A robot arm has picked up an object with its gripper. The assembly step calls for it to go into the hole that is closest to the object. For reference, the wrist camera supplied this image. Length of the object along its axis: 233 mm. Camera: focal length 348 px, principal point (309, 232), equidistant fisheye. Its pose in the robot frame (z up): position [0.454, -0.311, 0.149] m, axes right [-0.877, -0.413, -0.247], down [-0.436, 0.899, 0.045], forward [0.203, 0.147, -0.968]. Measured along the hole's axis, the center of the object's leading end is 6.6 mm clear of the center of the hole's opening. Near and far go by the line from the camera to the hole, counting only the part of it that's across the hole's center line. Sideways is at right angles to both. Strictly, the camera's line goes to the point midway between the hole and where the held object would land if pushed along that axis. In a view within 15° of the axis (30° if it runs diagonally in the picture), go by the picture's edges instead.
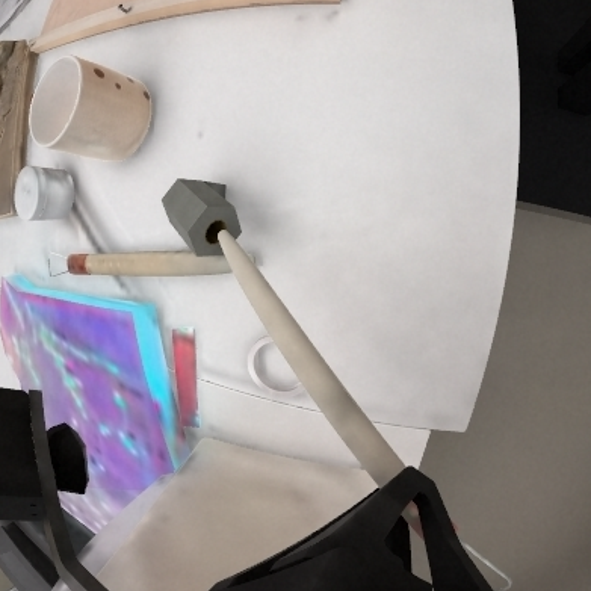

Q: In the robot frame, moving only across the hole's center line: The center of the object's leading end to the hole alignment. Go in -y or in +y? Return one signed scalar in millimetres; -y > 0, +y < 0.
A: -2
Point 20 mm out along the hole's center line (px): (230, 246)
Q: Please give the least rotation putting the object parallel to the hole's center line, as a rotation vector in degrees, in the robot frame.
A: [6, 2, 10]
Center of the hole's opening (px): (215, 232)
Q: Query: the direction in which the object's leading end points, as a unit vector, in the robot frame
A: [0.86, -0.23, -0.47]
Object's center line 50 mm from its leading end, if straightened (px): (265, 275)
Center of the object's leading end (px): (221, 233)
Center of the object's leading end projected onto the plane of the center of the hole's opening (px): (217, 228)
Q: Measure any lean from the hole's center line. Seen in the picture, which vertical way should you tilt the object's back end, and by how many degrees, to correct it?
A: Up, 9.7°
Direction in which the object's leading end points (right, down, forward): [-0.54, -0.60, 0.59]
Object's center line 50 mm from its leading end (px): (259, 292)
